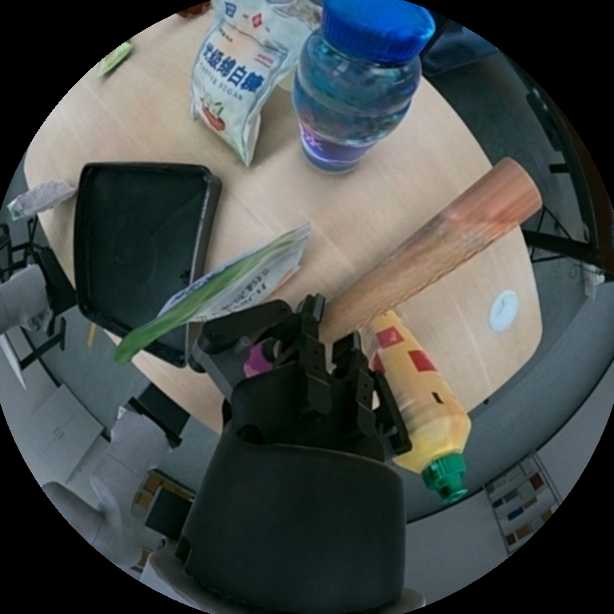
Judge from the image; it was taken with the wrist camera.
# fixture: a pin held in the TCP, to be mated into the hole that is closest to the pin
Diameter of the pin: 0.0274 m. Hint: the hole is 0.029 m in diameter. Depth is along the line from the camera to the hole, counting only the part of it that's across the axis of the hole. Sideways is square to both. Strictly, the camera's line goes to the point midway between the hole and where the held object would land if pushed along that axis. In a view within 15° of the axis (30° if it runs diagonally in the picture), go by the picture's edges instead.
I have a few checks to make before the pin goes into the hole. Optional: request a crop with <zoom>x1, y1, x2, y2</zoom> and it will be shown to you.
<zoom>220, 300, 340, 420</zoom>
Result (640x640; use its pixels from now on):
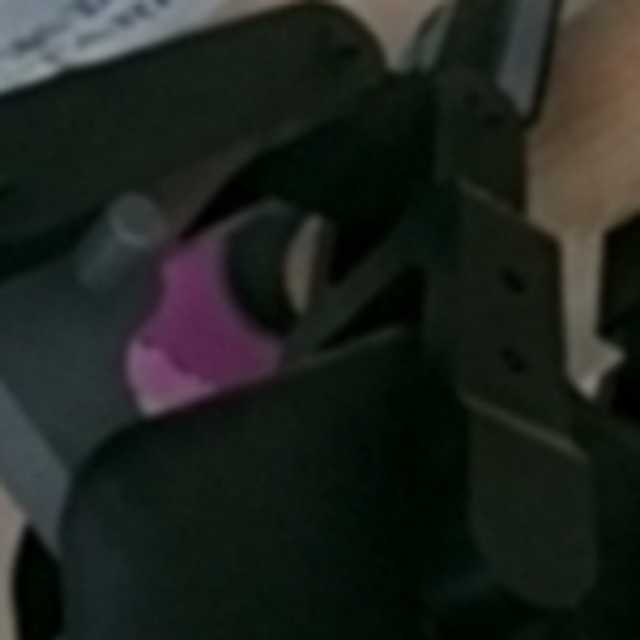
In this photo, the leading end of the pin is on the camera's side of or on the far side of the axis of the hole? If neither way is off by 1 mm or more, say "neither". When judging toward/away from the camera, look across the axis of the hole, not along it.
far side
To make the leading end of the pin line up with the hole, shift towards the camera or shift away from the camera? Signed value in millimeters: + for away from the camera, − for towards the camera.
-3.0
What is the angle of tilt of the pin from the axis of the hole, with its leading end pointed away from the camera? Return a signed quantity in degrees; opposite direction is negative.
-4
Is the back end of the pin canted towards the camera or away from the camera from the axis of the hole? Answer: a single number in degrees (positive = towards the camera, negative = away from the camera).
-4
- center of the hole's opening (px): [295, 269]
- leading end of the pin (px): [350, 281]
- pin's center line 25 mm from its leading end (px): [413, 241]
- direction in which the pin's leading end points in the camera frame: [-0.51, 0.44, 0.74]
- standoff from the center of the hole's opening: 12.4 mm
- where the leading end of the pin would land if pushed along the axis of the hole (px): [325, 294]
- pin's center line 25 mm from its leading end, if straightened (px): [408, 249]
